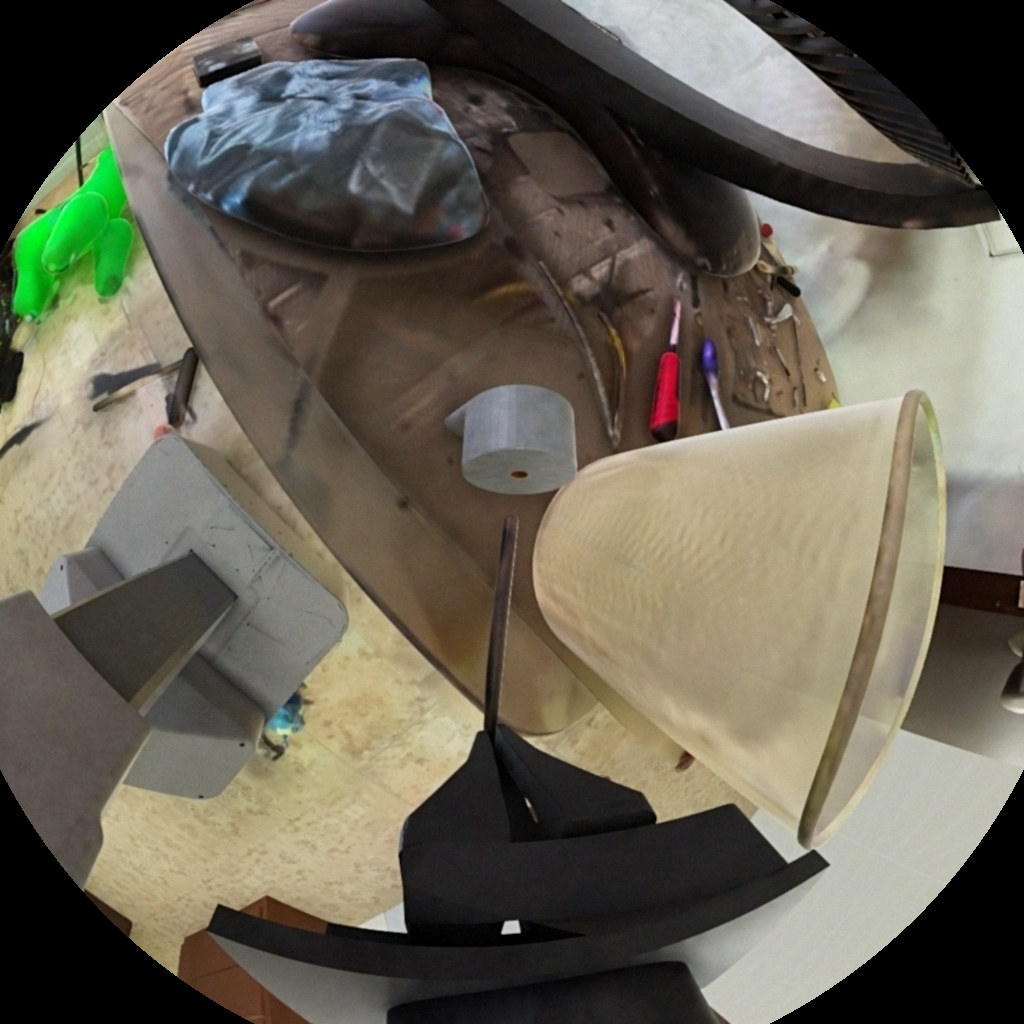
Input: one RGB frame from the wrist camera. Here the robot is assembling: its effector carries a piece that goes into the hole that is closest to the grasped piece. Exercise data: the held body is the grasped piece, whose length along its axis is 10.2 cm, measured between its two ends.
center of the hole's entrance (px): (519, 474)
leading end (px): (511, 513)
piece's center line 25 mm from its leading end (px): (504, 586)
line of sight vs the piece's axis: 87°
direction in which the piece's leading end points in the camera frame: [0.09, -0.99, 0.06]
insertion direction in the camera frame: [0.01, -0.95, 0.30]
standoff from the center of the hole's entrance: 15 mm
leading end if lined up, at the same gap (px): (518, 515)
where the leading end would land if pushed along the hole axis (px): (512, 472)
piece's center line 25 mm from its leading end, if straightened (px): (510, 586)

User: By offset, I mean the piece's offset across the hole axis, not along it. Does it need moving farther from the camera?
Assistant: Yes.

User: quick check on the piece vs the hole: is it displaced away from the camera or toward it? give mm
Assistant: toward the camera, 2 mm

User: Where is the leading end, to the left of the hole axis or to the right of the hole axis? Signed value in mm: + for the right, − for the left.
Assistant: -2

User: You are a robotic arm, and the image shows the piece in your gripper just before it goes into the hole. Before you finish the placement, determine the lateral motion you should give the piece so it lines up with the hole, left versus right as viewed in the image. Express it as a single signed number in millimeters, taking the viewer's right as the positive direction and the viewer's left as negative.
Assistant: +2 mm

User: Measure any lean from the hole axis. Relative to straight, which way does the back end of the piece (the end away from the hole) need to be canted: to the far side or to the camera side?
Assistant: Camera side
